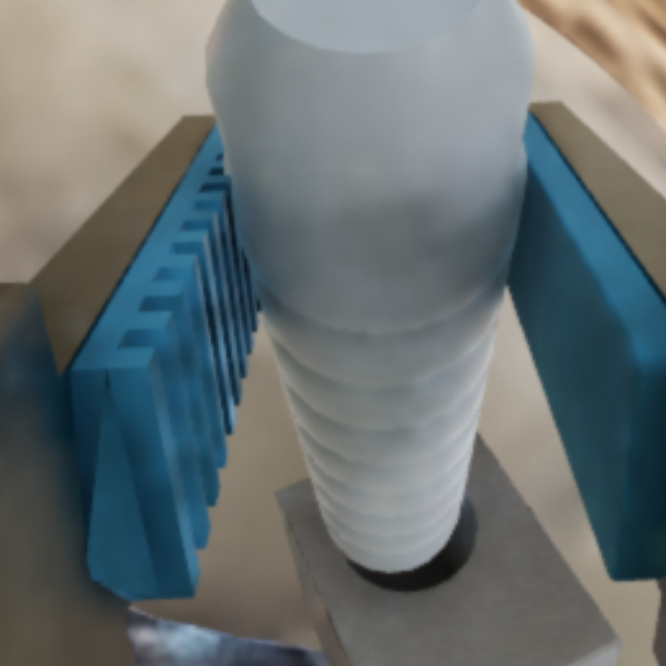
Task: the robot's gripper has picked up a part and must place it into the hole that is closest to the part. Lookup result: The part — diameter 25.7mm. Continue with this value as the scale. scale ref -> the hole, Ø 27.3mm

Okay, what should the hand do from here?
Tilt the part's rear end 16° away from the camera, pivoting on its leading end. Shift the part 2.8 mm right. Then guide it straight in.

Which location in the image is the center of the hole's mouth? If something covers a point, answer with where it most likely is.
[407, 526]

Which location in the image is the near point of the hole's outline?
[414, 592]

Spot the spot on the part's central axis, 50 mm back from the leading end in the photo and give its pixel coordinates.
[385, 399]

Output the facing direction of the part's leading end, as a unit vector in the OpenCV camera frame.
[0.00, 0.50, 0.87]

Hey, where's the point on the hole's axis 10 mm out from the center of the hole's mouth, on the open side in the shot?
[405, 498]
